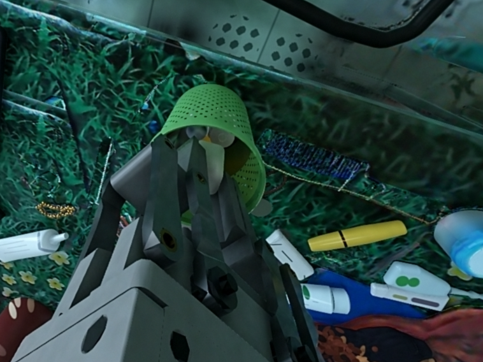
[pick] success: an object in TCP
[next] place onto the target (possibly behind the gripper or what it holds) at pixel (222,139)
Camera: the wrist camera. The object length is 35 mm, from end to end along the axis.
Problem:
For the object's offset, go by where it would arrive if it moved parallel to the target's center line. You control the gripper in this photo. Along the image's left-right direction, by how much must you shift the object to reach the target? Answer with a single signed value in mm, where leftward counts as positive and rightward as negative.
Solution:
-10.0 mm

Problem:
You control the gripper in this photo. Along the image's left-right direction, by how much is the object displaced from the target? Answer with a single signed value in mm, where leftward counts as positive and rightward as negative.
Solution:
+10.0 mm

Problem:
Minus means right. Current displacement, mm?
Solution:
10.0 mm
